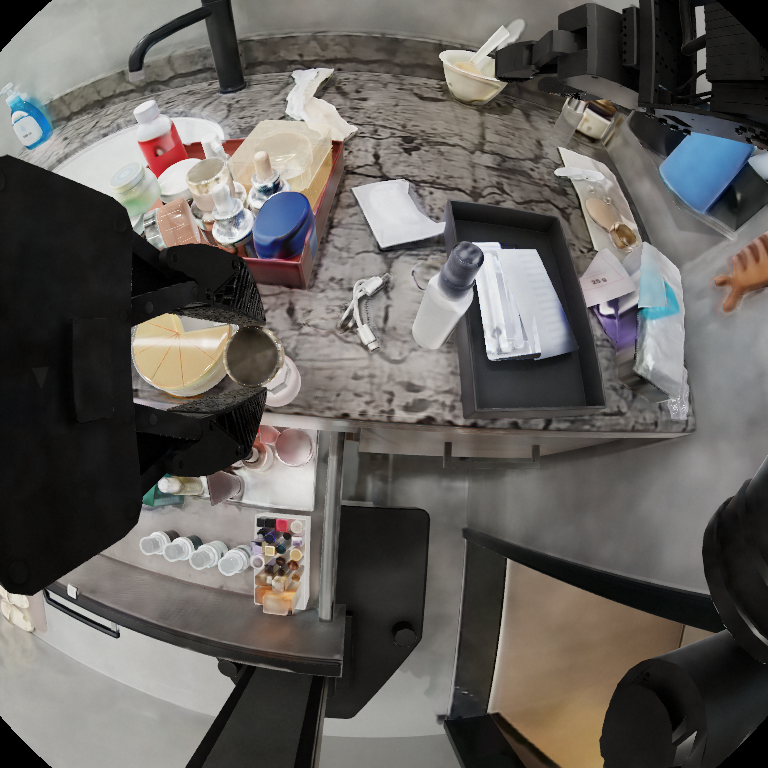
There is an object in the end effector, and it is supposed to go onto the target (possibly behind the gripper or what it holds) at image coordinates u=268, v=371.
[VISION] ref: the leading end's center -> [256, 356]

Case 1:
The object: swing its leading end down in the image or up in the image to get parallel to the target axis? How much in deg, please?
Down, 21.0 deg
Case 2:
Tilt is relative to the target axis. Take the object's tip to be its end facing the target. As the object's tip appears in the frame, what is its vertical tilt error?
Tip tilted up
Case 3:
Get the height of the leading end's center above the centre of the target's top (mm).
30.1 mm
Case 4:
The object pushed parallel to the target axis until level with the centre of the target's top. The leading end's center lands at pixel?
[268, 372]
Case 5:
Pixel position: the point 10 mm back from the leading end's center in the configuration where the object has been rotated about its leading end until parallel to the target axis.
[251, 350]
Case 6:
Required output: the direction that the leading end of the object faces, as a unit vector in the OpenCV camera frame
[-0.12, -0.09, 0.99]
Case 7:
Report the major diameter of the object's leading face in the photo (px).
59 px
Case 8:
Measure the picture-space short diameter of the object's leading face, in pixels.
56 px
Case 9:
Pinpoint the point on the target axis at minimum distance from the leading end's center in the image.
[256, 354]
